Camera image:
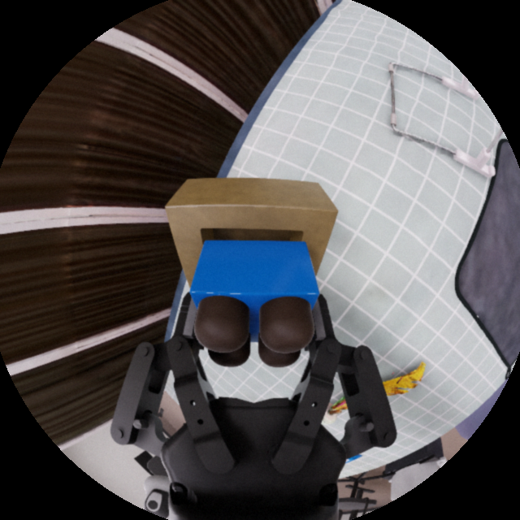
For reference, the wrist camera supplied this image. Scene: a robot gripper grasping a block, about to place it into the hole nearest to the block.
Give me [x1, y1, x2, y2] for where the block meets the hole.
[110, 170, 330, 390]
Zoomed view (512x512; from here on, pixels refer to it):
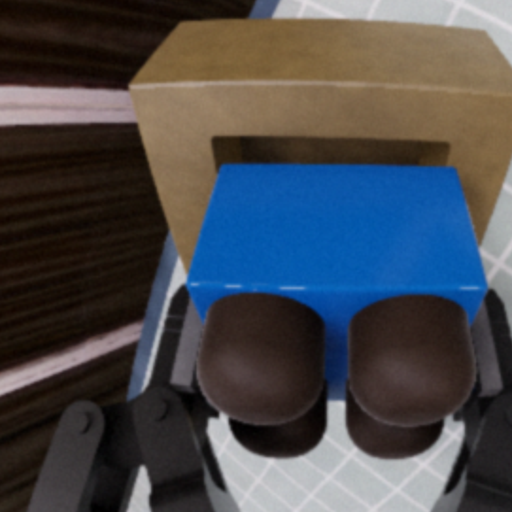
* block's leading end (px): (337, 244)
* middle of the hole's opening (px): (328, 223)
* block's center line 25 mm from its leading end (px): (337, 314)
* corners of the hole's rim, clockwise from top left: (209, 136), (451, 142), (415, 286), (240, 283)
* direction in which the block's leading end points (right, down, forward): [-0.01, -0.70, 0.71]
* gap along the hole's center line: 4.5 mm
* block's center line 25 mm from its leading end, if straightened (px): (337, 314)
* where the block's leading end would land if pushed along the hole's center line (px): (337, 233)
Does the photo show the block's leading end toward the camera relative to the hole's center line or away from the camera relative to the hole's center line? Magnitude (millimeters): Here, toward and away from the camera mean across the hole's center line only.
4.1 mm away
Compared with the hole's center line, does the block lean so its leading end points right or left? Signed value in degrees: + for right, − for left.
0
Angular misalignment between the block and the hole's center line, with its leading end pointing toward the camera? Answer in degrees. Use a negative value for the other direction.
1
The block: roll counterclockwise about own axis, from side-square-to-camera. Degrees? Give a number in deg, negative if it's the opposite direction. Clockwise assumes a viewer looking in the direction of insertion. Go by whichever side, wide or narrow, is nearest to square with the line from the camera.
0
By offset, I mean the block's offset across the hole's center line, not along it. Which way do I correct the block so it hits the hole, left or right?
left
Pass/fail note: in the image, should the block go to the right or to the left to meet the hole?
To the left
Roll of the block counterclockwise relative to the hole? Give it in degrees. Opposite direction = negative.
1
